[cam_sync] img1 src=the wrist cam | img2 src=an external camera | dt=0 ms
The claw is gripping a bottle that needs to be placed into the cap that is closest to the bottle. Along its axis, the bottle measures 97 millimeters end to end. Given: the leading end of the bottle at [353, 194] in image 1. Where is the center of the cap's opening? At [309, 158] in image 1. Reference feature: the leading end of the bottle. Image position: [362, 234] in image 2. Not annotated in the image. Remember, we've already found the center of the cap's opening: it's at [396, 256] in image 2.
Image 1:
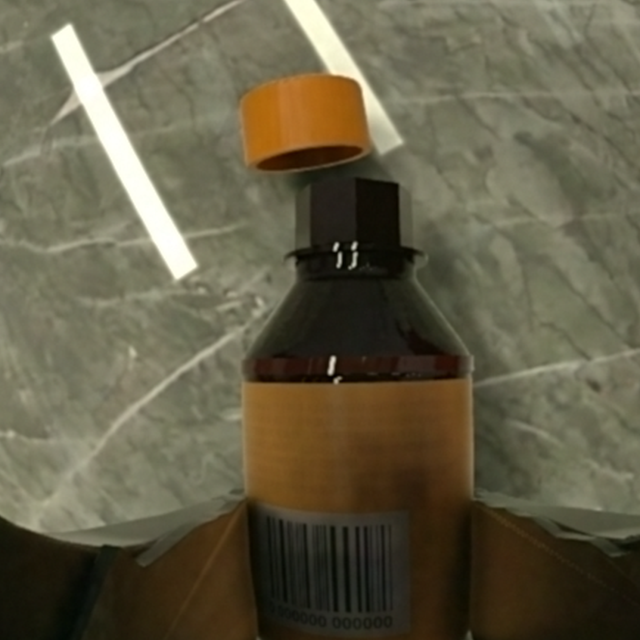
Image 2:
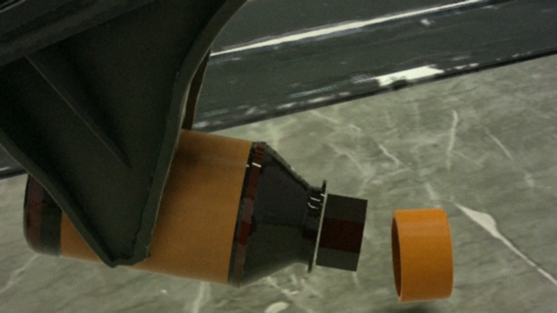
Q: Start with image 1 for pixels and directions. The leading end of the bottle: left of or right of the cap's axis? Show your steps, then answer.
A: Leading end at [353, 194], cap at [309, 158]
Gap along the axis ≈ 10.9 mm
Pushed straight in, it lands at [345, 141]
Its miss has a component of 38.1 px right
Scale that way ≈ 4.76 px/mm
Offset = 38.1 / 4.76 = 8.0 mm
So: right
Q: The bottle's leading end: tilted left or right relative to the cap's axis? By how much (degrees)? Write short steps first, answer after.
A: Leading end at [353, 194]
50 mm back along its center line: [358, 451]
If it were straight, that would be at [391, 437]
The difference has a component of 35.7 px left
At about 5.04 px/mm, that's 35.7 / 5.04 = 7.1 mm
Its tail end leans asin(7.1 / 50) = 8° that way, so its leading end points right
So: right, 8°
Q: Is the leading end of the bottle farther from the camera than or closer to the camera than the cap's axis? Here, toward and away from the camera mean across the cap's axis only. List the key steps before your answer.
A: Image 1: leading end at [353, 194], cap at [309, 158]
Image 2: leading end at [362, 234], cap at [396, 256]
Let g be the gap along the axis, d the offset away from image 1's camera, and s the offset to the right in image 1
s ≈ 8.0 mm
In image 1 it looks 8.3 mm out along the axis: 0.98 g + 0.18 d - 0.01 s = 8.3
In image 2 it looks -7.2 mm across the axis (down is positive): 0.87 d + 0.5 s = -7.2
Solving: g = 10.9 mm, d = -12.9 mm
So: closer
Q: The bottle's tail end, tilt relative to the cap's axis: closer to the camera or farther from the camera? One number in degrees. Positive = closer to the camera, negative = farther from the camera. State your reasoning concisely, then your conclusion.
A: If it were straight, the bottle would be seen about 84° from end-on
It's seen about 73° from end-on
Its tail end leans 84 - 73 = 11° closer to the camera, so its leading end points farther from the camera
So: 11
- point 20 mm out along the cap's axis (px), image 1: [323, 247]
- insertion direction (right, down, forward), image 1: [-0.15, -0.98, -0.10]
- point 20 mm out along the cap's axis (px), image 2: [330, 260]
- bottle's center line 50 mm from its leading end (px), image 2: [195, 204]
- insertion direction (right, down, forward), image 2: [1.00, -0.06, 0.02]
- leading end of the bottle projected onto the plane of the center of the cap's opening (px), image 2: [399, 231]
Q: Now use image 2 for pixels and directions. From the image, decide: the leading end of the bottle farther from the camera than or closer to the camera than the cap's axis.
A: closer
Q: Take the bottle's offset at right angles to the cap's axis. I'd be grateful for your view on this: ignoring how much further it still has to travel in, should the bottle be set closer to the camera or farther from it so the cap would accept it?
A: farther
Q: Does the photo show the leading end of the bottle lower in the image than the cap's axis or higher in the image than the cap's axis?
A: higher
